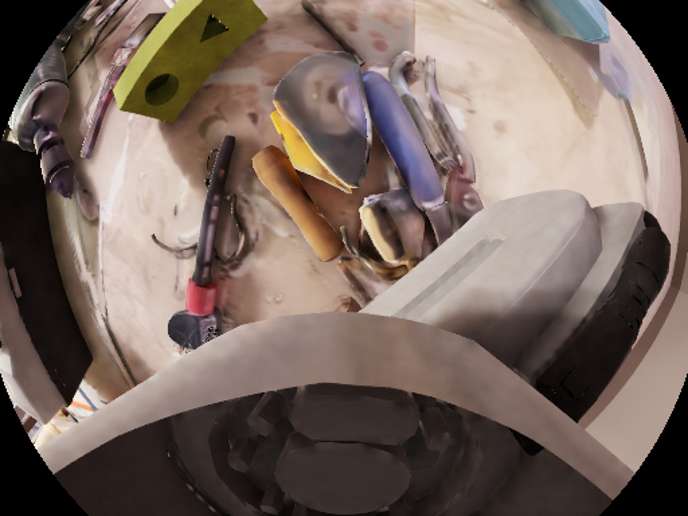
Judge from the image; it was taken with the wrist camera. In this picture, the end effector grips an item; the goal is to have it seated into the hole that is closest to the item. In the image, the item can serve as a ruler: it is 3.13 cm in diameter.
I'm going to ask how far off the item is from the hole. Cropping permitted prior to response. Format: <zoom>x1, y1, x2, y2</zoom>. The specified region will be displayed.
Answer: <zoom>60, 0, 450, 390</zoom>
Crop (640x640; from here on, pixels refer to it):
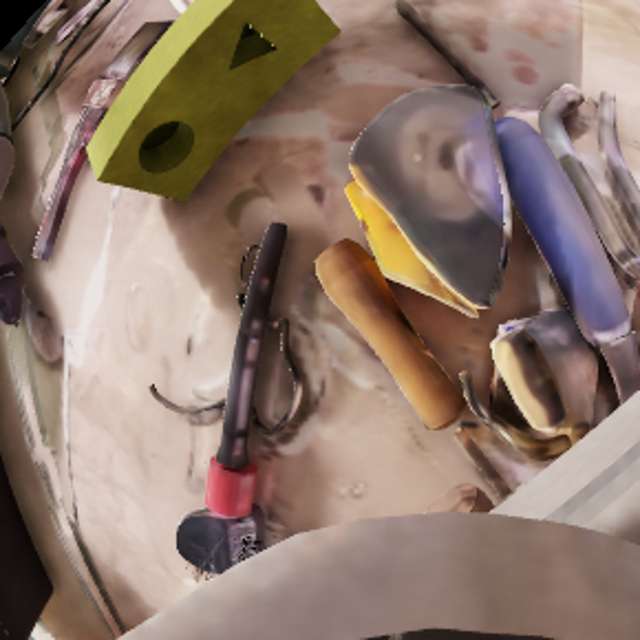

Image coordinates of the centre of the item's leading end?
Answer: (441, 508)

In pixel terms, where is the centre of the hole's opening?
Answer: (166, 147)

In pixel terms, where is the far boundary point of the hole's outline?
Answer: (177, 166)

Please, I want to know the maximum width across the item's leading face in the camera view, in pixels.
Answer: 72 px

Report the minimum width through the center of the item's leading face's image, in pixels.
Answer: 30 px

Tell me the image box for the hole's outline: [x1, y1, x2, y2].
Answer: [138, 121, 194, 173]

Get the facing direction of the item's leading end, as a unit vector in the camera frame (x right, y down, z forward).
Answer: [-0.62, -0.72, -0.32]

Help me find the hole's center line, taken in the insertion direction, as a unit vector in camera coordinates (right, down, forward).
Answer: [-0.62, -0.78, -0.03]

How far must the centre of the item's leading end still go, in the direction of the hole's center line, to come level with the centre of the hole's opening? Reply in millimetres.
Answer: 231 mm

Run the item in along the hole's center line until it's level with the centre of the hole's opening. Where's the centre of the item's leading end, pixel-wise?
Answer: (177, 140)

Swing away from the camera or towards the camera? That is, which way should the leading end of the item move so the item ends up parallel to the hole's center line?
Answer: away
